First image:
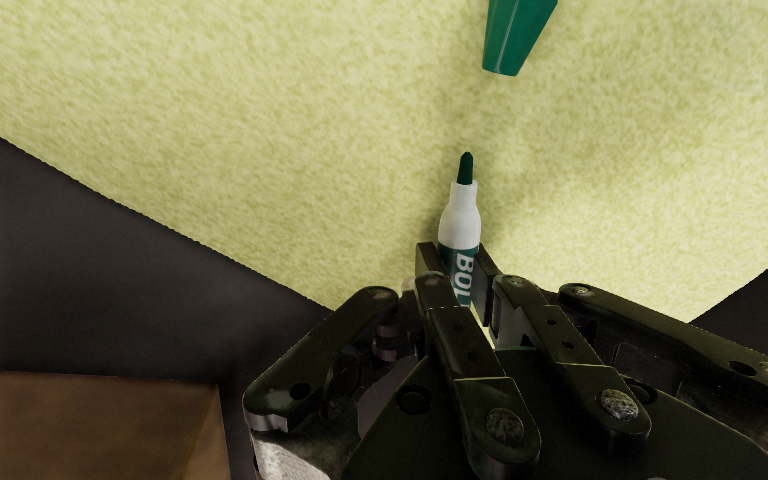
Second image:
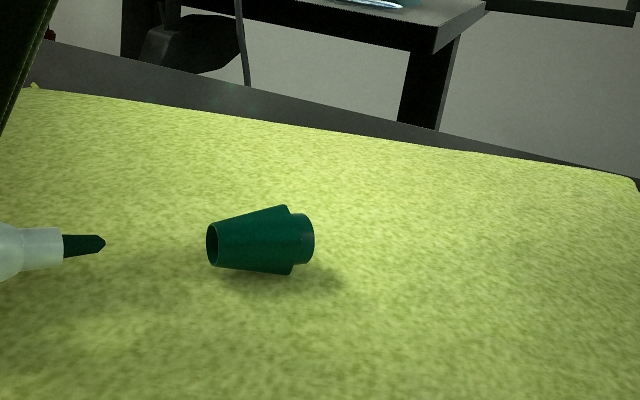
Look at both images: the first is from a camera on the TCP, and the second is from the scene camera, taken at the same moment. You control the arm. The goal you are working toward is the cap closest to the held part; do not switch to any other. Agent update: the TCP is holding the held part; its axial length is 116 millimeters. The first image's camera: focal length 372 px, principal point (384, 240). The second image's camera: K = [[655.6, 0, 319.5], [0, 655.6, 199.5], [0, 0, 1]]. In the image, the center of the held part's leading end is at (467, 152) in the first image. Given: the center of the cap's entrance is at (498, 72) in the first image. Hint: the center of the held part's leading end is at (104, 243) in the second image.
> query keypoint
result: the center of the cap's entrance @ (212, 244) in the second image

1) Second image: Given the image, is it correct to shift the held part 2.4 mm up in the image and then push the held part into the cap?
No. That move goes the wrong way. Tilt the held part's back end 11° farther from the camera, pivoting on its leading end. Move the held part 2.4 mm down in the image. Then guide it straight in.
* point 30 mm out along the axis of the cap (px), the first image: (472, 155)
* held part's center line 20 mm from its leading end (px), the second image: (23, 249)
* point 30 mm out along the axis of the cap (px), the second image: (100, 252)
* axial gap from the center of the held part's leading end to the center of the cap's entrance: 28.5 mm
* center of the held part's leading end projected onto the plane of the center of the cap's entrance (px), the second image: (209, 236)
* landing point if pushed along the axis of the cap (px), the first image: (492, 71)
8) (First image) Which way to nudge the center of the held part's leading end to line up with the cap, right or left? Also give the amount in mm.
right, 2.0 mm
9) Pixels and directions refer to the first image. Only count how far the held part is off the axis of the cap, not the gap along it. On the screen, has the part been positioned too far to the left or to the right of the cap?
It has been positioned too far to the left.
